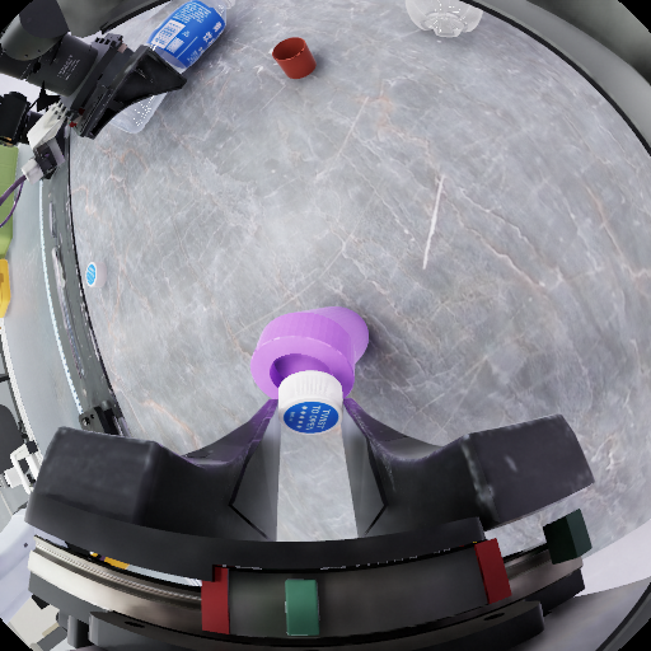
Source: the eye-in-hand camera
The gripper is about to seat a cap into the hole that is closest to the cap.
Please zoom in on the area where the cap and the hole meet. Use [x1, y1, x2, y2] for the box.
[220, 300, 380, 460]
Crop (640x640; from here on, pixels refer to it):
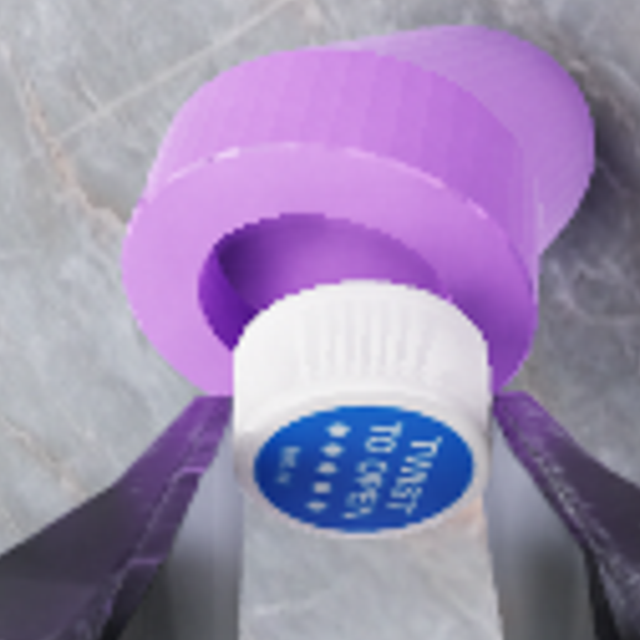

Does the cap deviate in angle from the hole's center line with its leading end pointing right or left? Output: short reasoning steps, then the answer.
Leading end at (361, 368)
10 mm back along its center line: (363, 434)
If it were straight, that would be at (349, 433)
The difference has a component of 13.7 px right
At about 8.65 px/mm, that's 13.7 / 8.65 = 1.6 mm
Its rear end leans asin(1.6 / 10) = 9° that way, so its leading end points left
Final answer: Left

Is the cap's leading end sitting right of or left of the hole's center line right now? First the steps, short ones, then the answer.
Leading end at (361, 368), hole at (324, 310)
Gap along the axis ≈ 8.9 mm
Pushed straight in, it lands at (370, 315)
Its miss has a component of 46.9 px right
Scale that way ≈ 7.9 px/mm
Offset = 46.9 / 7.9 = 5.9 mm
Final answer: Right

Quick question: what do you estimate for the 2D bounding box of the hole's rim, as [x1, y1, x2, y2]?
[197, 214, 453, 393]

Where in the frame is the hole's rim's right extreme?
(451, 336)

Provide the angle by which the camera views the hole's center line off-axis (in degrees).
48°

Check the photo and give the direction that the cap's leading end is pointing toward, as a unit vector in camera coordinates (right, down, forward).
[-0.06, -0.60, 0.80]

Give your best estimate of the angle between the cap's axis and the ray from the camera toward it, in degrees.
50°

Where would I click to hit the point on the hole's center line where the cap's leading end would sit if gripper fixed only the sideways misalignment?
(312, 363)
